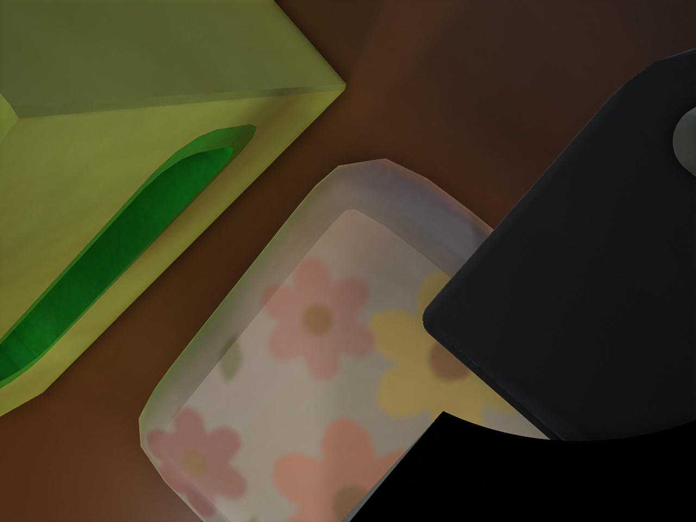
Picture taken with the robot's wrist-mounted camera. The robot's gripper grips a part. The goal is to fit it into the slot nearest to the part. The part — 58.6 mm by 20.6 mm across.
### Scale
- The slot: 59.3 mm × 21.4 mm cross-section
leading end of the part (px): x=240, y=285
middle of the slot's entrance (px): x=88, y=280
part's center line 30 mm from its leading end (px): x=396, y=423

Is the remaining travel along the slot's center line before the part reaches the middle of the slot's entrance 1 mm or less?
no
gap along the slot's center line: 15.9 mm
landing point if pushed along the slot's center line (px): x=171, y=203
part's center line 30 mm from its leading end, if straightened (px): x=374, y=443

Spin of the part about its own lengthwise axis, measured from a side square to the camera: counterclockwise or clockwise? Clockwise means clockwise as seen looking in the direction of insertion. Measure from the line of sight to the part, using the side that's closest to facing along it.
counterclockwise

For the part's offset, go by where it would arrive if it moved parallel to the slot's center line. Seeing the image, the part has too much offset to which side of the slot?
The right

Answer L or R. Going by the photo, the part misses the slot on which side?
R

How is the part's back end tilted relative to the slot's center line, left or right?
right

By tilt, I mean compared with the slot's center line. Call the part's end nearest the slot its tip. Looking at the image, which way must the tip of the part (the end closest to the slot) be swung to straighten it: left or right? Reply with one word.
right

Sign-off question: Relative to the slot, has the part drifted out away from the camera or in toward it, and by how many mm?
In toward the camera, 6.3 mm

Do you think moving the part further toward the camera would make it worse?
Yes

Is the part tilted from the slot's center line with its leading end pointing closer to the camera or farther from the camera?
farther

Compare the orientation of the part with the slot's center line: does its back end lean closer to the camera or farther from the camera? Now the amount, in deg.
closer, 5.5 degrees

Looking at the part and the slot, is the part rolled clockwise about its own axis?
yes

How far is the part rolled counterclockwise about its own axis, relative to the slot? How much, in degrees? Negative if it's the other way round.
-6.1
